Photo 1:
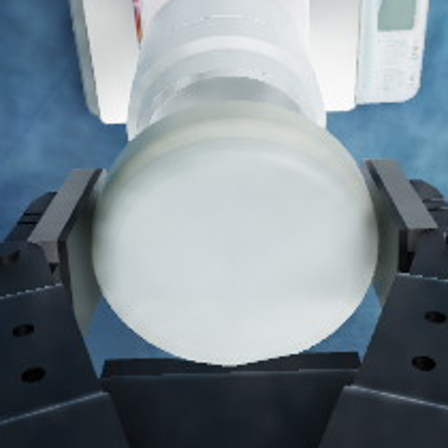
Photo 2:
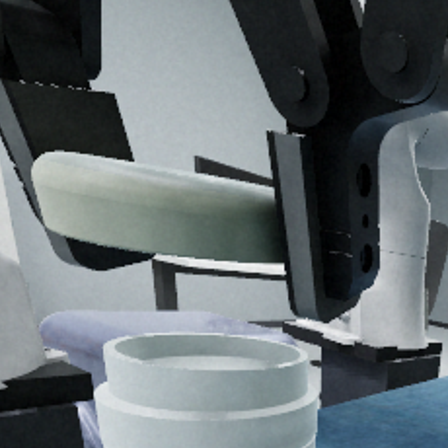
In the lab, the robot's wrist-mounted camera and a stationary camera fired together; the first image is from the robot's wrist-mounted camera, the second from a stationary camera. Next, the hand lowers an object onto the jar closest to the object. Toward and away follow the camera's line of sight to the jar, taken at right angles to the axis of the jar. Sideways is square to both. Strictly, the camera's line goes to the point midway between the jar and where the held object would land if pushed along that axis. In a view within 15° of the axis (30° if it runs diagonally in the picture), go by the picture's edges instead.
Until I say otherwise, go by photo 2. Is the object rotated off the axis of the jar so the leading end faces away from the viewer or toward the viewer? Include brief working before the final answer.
If it were straight, the object would be seen about 89° from end-on
It's seen about 83° from end-on
Its back end leans 89 - 83 = 6° toward the viewer, so its leading end points away from the viewer
=> away

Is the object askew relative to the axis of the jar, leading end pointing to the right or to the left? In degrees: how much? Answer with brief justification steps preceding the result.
Leading end at [207, 242]
10 mm back along its center line: [202, 196]
If it were straight, that would be at [205, 196]
The difference has a component of 2.5 px to the left
At about 5.3 px/mm, that's 2.5 / 5.3 = 0.5 mm
Its back end leans asin(0.5 / 10) = 3° that way, so its leading end points to the right
=> 3° right

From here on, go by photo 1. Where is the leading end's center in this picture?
[234, 222]

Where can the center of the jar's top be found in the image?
[228, 151]

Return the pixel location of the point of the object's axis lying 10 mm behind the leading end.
[234, 252]

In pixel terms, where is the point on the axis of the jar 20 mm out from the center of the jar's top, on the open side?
[231, 204]

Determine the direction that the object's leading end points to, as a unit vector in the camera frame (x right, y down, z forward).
[-0.01, -0.42, 0.91]

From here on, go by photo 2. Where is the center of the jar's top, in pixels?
[216, 349]

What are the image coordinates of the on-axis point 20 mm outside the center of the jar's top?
[211, 269]

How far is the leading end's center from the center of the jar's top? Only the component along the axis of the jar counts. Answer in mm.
26.2 mm

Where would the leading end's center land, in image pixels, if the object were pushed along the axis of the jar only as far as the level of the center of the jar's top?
[214, 348]

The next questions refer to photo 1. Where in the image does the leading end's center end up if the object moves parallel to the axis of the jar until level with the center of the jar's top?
[229, 150]

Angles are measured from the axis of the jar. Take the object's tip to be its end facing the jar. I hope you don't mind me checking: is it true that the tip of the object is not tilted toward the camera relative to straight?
Yes

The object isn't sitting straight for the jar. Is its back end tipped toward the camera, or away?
Toward

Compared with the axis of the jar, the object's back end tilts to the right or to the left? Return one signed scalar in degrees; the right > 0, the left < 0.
-2

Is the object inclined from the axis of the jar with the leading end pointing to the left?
no
